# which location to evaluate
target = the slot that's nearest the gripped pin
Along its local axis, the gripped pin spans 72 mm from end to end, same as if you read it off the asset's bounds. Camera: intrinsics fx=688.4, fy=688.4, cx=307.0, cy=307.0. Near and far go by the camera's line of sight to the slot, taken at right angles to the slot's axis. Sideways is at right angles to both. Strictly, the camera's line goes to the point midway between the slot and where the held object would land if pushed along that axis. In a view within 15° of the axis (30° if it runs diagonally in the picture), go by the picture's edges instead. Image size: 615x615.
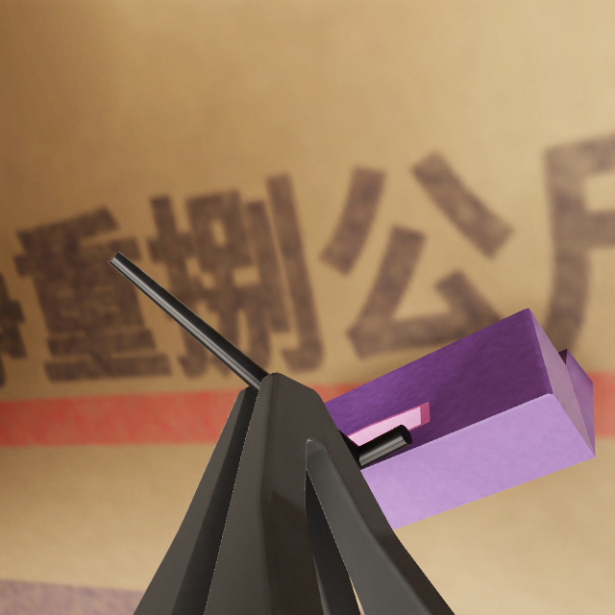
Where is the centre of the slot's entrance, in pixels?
(367, 437)
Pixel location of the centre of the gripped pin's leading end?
(361, 466)
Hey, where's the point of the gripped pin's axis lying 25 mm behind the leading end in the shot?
(287, 403)
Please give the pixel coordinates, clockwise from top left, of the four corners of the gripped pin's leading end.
(315, 482), (411, 433), (412, 448), (314, 497)
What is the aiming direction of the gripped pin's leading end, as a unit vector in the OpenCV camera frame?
[0.66, 0.62, 0.42]
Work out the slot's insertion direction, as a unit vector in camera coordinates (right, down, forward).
[0.58, 0.71, 0.40]
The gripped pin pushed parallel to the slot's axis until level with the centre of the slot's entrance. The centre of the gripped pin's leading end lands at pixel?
(370, 475)
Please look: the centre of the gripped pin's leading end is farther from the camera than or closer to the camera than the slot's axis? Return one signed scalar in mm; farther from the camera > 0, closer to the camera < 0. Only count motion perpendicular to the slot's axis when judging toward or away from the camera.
-12
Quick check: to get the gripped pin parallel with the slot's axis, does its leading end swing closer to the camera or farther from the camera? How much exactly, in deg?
1° closer
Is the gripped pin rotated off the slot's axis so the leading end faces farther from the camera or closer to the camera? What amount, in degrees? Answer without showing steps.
1° farther
